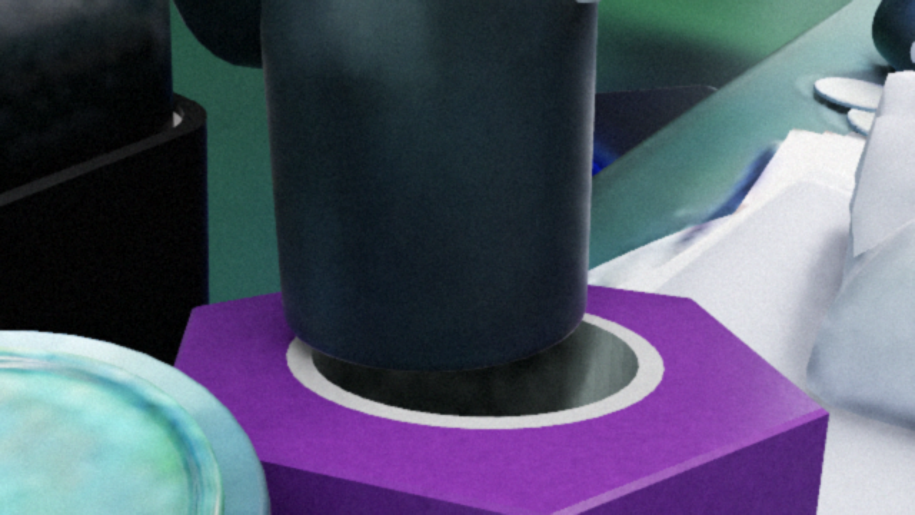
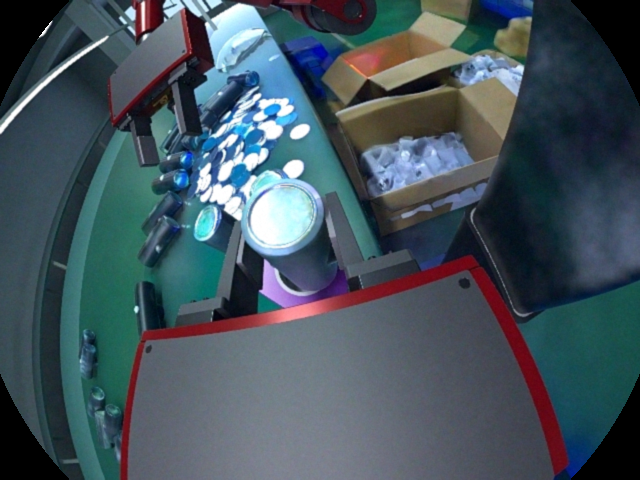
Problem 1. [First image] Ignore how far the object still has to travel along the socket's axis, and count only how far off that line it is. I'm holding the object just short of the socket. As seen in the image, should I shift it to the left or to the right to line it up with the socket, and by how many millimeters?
To the right, 6.3 mm
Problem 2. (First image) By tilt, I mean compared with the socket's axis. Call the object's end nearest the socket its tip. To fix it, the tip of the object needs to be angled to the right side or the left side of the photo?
It needs to be angled to the left side.
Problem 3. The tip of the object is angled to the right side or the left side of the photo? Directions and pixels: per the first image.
It is angled to the right side.
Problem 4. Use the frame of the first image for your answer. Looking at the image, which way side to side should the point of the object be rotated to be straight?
Left
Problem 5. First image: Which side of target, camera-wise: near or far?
Far.
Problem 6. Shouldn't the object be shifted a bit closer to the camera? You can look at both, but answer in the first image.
Yes
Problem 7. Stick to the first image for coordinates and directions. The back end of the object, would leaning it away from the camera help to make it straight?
Yes
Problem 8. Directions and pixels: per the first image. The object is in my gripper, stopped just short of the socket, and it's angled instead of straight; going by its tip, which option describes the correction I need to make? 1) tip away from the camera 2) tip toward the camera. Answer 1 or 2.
2
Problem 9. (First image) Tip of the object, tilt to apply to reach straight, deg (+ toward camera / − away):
7.1°
